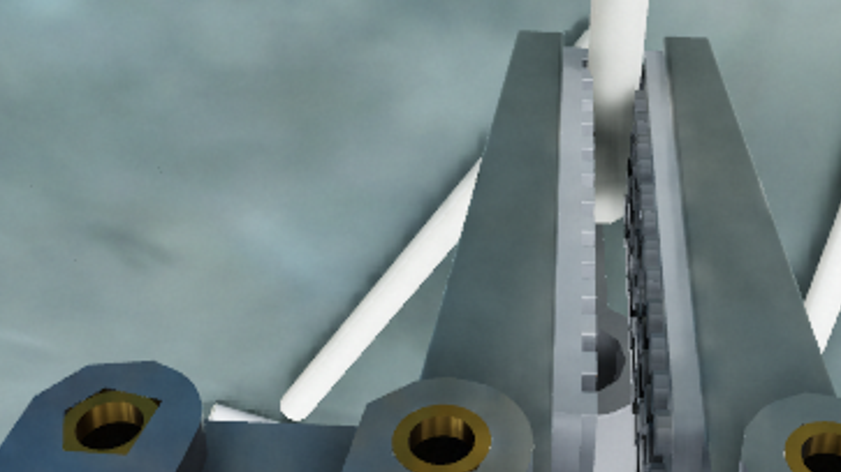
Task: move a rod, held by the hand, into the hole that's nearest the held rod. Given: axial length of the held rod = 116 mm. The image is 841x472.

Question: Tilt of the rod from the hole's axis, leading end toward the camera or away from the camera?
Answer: Away
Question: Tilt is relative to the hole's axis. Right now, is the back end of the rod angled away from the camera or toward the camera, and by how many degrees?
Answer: Toward the camera, 4 degrees
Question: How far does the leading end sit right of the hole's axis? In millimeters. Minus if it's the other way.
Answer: 0
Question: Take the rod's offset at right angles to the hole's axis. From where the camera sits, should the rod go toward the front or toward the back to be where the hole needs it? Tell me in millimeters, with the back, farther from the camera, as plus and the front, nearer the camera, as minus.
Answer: +3 mm
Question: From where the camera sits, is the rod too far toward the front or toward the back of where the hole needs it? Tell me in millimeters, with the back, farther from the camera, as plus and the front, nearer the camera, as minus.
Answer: -3 mm
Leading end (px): (603, 204)
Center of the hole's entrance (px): (587, 358)
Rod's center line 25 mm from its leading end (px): (616, 44)
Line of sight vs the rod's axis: 38 degrees
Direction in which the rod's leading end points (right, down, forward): [-0.02, 0.72, 0.69]
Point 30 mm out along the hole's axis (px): (600, 200)
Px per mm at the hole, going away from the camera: 6.5
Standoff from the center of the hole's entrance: 33 mm
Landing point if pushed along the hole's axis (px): (588, 379)
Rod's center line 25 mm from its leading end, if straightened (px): (617, 33)
